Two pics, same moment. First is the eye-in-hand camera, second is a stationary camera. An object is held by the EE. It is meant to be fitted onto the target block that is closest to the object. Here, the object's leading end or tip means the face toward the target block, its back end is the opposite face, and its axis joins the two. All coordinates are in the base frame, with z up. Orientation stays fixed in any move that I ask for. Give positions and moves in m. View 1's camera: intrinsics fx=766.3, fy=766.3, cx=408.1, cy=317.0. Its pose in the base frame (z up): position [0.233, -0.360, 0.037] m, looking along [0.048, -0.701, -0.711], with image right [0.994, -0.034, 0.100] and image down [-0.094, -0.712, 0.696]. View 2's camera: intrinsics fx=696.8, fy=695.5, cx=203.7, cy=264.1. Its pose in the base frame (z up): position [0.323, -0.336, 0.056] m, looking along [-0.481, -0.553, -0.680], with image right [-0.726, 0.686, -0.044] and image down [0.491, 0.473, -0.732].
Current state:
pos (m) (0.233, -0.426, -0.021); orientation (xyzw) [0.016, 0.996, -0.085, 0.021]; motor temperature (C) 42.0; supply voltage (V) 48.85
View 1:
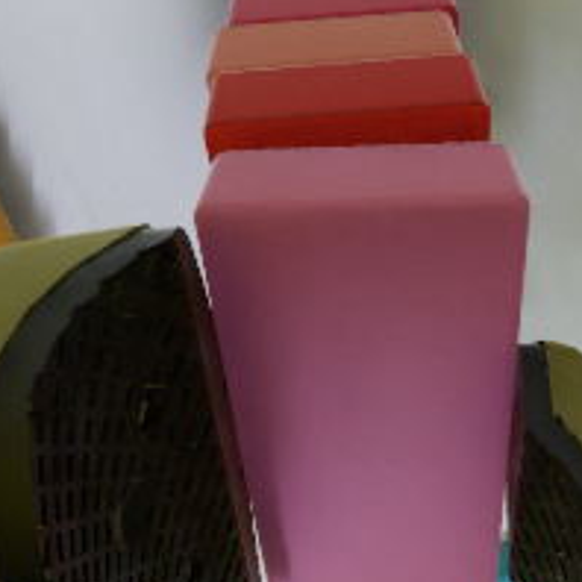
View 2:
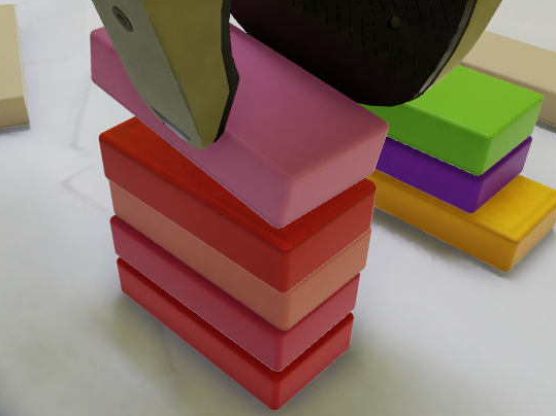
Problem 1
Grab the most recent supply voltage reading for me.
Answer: 48.85 V
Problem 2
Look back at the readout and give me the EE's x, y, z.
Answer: (0.233, -0.426, -0.021)
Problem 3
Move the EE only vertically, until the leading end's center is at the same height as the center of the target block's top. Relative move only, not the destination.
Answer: (0.000, 0.000, -0.008)
